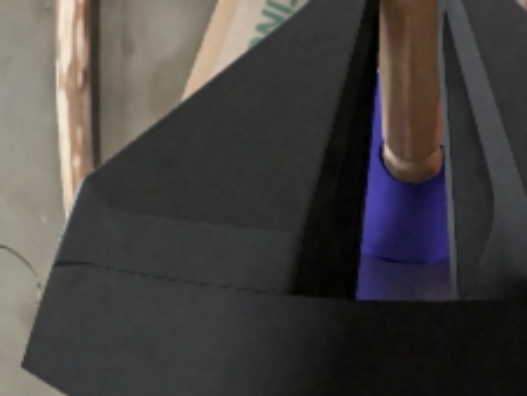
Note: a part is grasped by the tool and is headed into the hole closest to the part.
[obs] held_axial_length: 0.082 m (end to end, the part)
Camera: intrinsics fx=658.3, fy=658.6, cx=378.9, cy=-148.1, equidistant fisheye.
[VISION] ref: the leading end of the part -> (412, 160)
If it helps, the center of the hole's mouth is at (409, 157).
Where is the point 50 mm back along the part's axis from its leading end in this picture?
(411, 12)
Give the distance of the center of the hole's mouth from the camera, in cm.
17.4 cm
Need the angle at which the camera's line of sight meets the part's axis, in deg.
36.3°
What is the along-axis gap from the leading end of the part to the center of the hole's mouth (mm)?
3.0 mm
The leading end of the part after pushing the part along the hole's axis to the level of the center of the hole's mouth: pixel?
(411, 166)
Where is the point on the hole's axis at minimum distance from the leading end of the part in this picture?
(411, 151)
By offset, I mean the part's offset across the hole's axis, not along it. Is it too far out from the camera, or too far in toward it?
Too far in toward the camera, 2.7 mm.
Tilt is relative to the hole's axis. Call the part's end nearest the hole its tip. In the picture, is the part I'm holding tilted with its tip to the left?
No
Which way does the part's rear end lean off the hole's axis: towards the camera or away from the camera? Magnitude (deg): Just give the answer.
away, 3.6°
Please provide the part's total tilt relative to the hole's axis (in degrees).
8.1°
